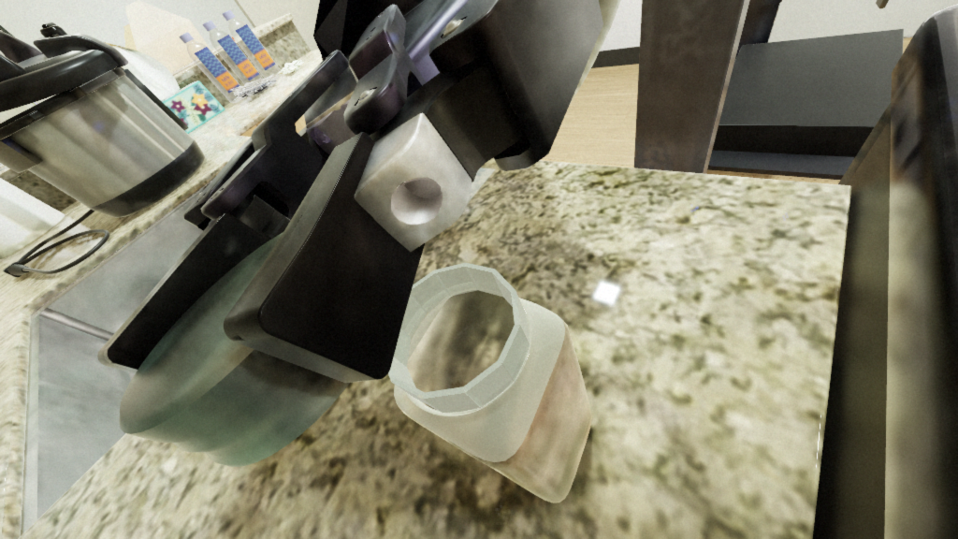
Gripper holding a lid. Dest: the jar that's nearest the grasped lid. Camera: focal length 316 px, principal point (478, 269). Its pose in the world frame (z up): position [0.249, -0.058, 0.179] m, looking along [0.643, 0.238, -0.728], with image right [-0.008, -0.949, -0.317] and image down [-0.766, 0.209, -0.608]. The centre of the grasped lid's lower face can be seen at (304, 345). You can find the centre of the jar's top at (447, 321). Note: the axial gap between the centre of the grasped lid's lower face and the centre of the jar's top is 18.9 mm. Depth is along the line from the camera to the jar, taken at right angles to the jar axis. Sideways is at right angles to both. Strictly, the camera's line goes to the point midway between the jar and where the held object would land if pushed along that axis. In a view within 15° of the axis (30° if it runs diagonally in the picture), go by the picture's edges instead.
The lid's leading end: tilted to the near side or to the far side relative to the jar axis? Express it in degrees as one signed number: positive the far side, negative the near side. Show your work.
If it were straight, the lid would be seen about 53° from end-on
It's seen about 65° from end-on
Its top leans 65 - 53 = 12° to the far side, so its leading end points to the near side
Final answer: -12

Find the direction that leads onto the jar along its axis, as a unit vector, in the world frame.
[0.00, 0.00, -1.00]

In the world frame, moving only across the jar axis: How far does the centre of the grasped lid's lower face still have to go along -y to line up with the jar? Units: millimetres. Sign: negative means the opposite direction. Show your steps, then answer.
Move toward the bottom of the picture ≈ -24.5 mm, along [-0.75, 0.66, 0.00]
Move to the far side ≈ -10.3 mm, along [0.66, 0.75, 0.00]
y: -24.5 × 0.66 + -10.3 × 0.75 = -23.9 mm
Final answer: +23.9

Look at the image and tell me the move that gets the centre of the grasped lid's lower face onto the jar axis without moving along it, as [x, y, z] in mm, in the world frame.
[11.7, -23.8, 0.0]

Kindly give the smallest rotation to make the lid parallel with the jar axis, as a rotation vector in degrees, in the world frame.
[10, -6, 0]

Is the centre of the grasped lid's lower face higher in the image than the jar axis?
no

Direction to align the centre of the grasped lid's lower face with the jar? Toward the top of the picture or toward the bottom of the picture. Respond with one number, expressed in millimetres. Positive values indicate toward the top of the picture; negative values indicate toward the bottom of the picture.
+24.5

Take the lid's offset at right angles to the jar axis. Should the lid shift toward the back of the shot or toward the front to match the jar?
Toward the front

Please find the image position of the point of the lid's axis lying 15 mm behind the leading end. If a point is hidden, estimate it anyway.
(238, 304)

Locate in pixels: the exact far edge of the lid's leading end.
(285, 311)

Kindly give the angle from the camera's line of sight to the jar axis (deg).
39°

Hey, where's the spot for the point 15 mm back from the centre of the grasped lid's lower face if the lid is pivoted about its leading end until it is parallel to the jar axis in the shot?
(243, 308)

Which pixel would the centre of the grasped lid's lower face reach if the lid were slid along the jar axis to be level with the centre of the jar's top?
(358, 377)

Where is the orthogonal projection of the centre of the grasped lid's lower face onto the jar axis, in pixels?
(413, 279)
